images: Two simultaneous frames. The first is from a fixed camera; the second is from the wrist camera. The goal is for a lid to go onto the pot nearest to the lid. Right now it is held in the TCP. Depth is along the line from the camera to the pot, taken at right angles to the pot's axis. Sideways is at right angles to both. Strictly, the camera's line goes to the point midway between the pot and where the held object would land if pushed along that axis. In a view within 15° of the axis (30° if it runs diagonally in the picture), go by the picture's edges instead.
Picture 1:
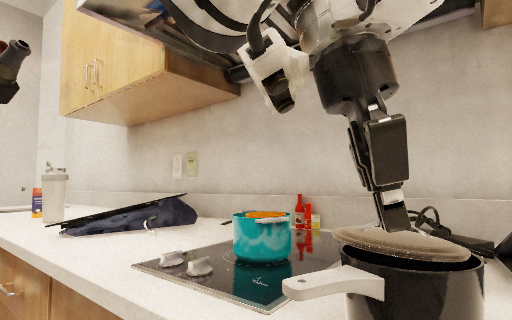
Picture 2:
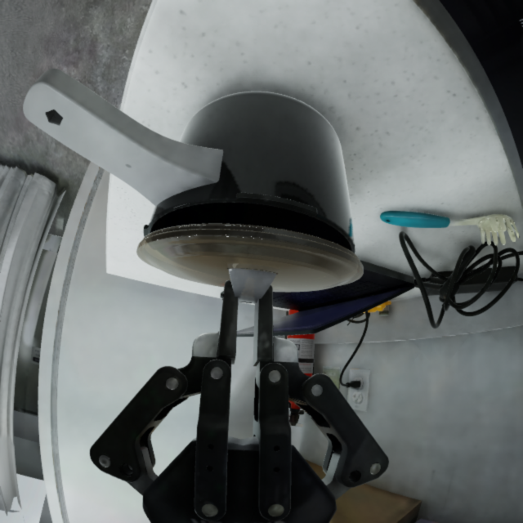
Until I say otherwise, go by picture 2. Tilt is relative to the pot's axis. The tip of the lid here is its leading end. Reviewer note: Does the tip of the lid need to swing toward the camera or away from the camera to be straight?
The tip needs to swing 6° away from the camera.
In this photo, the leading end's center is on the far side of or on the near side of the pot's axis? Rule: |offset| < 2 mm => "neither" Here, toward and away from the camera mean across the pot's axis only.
near side
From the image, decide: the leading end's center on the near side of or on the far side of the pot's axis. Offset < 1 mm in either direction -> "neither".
near side
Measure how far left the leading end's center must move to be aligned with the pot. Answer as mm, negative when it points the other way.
0
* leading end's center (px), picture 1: (394, 244)
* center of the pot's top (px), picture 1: (404, 252)
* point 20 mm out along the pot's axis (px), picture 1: (403, 230)
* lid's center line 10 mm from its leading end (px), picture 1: (394, 233)
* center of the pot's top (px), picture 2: (249, 255)
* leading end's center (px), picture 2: (249, 263)
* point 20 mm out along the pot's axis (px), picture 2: (246, 290)
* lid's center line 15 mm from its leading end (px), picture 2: (247, 292)
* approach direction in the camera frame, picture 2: [0.08, -0.94, 0.33]
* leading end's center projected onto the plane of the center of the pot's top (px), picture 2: (251, 250)
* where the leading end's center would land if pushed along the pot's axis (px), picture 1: (394, 251)
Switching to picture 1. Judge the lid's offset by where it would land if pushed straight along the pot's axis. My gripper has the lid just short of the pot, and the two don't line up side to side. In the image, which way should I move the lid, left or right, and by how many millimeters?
Right, 8 mm
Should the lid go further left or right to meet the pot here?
right
